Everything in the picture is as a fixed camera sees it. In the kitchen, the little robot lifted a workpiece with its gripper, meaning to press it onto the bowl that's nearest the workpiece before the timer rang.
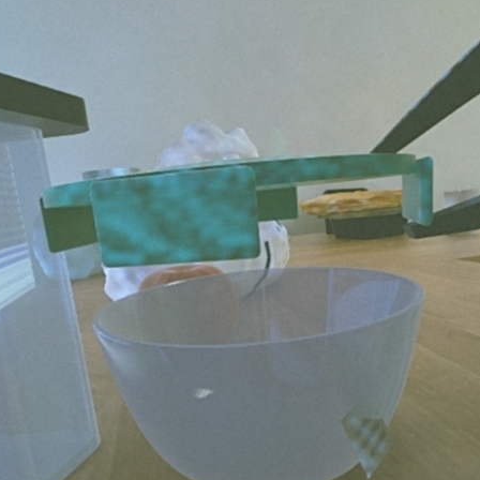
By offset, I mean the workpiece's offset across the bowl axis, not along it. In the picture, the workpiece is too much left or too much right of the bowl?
Too much left

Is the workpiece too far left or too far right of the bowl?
left
